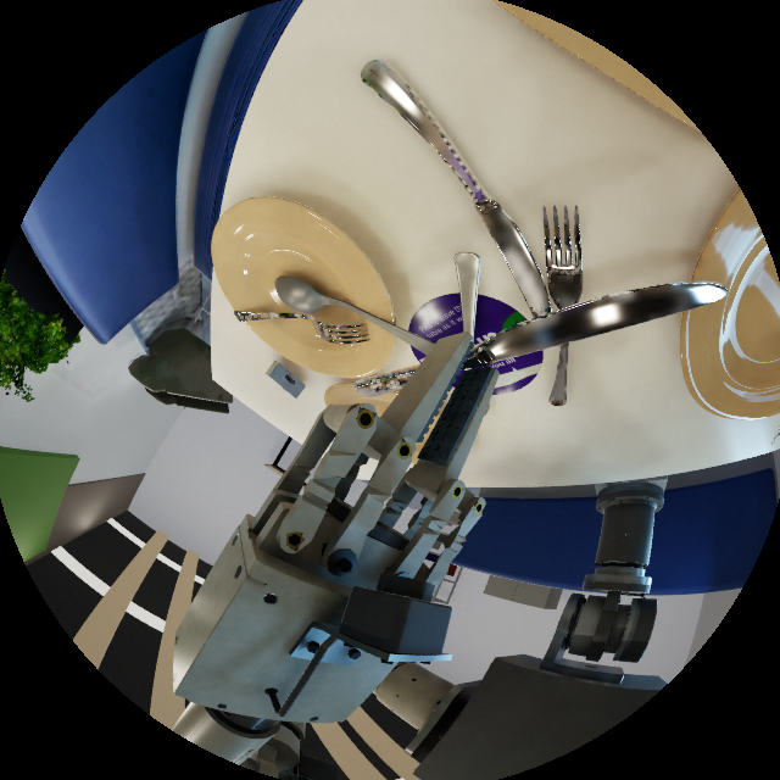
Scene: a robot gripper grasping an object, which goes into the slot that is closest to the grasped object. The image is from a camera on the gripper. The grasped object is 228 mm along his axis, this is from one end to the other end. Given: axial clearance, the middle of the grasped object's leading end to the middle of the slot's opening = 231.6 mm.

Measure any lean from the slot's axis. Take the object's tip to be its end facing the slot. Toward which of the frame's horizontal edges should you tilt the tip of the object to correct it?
Toward the top edge

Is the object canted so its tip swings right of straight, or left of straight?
Left

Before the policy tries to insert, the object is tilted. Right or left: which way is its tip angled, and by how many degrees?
Left, 6 degrees

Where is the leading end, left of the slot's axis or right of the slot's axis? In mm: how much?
0.6 mm left

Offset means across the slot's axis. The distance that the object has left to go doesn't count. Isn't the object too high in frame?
Yes
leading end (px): [359, 391]
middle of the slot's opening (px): [290, 379]
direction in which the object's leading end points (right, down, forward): [-0.61, 0.16, 0.77]
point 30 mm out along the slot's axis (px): [295, 381]
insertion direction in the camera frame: [-0.56, -0.12, 0.82]
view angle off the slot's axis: 14°
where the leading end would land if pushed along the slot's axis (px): [289, 372]
